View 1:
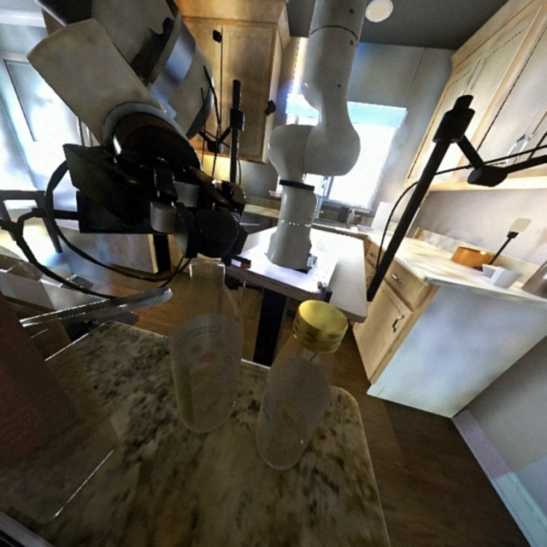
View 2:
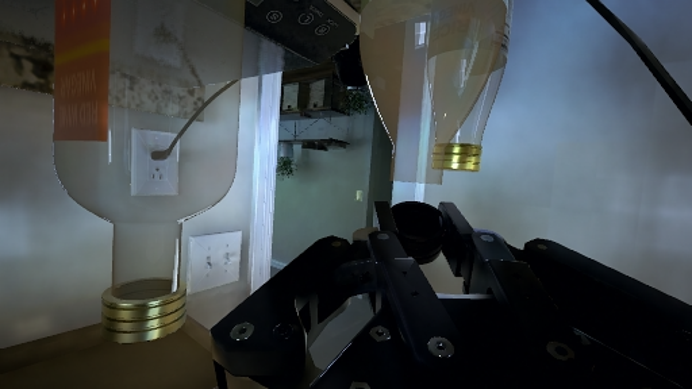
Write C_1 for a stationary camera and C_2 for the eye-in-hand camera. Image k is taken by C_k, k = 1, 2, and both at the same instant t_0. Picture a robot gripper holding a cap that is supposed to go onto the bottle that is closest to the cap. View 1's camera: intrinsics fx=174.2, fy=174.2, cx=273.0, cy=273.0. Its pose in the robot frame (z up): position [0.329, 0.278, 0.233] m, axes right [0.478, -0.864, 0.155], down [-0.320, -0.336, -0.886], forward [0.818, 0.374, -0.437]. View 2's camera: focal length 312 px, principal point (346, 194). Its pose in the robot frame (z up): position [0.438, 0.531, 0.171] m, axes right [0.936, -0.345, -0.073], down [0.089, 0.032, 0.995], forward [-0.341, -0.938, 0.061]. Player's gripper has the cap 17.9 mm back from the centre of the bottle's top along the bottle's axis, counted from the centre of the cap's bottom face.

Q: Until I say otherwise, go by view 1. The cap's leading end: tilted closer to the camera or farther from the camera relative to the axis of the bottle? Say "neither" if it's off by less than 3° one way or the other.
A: Farther

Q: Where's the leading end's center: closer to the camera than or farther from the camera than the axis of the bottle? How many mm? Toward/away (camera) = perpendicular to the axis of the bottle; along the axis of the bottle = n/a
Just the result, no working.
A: Farther, 1 mm

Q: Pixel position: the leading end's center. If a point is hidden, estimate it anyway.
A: (210, 242)

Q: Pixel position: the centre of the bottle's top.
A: (208, 264)

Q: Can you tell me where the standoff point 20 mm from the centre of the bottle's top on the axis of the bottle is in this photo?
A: (207, 239)

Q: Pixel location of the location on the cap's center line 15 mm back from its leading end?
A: (216, 227)

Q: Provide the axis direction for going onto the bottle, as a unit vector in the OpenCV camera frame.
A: [-0.16, 0.89, 0.44]

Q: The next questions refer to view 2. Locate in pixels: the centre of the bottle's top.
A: (415, 182)

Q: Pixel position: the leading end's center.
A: (416, 218)

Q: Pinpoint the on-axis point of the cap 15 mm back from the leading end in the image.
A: (412, 240)

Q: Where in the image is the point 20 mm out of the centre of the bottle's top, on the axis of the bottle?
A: (411, 222)

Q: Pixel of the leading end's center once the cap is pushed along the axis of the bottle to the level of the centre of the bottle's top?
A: (419, 182)

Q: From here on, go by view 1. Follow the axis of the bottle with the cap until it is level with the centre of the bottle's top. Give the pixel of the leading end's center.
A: (210, 264)

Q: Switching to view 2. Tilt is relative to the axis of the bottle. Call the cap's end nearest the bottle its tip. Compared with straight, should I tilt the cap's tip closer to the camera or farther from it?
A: Farther from the camera.

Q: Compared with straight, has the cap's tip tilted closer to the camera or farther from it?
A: Closer to the camera.
